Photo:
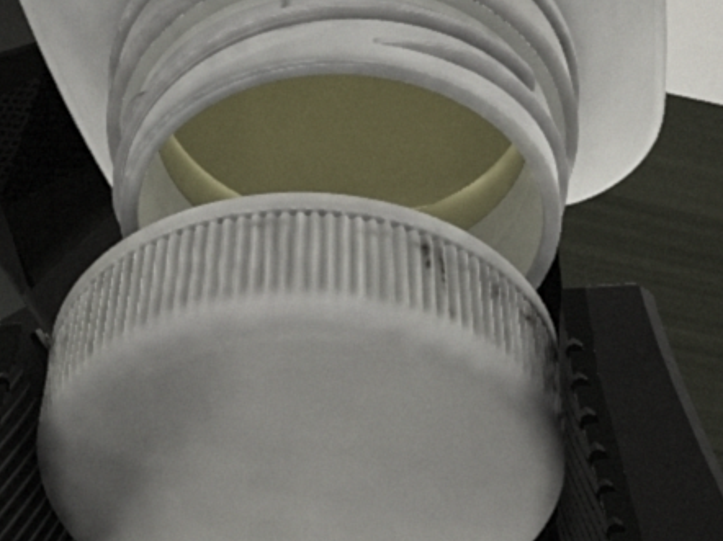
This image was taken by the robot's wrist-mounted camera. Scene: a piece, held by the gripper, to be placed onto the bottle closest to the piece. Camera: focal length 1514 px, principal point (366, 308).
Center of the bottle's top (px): (340, 233)
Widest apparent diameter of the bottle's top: 444 px
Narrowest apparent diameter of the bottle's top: 313 px
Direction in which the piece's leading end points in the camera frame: [-0.01, -0.73, 0.68]
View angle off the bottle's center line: 46°
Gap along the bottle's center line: 9.6 mm
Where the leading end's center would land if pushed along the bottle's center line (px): (309, 286)
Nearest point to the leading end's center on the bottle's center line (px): (338, 323)
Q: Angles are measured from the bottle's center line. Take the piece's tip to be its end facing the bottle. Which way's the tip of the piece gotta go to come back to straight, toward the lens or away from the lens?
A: Toward
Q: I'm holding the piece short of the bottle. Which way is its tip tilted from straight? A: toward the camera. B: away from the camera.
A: B
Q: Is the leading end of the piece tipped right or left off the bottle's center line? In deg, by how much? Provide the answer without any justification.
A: Left, 1°
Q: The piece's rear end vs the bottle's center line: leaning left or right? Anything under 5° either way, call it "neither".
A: neither
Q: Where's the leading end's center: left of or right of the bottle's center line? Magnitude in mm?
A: Left, 2.4 mm
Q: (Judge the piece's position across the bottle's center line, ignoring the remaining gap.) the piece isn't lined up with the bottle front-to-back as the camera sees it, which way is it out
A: back, away from the camera
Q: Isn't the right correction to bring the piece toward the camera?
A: Yes
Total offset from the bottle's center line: 6.8 mm
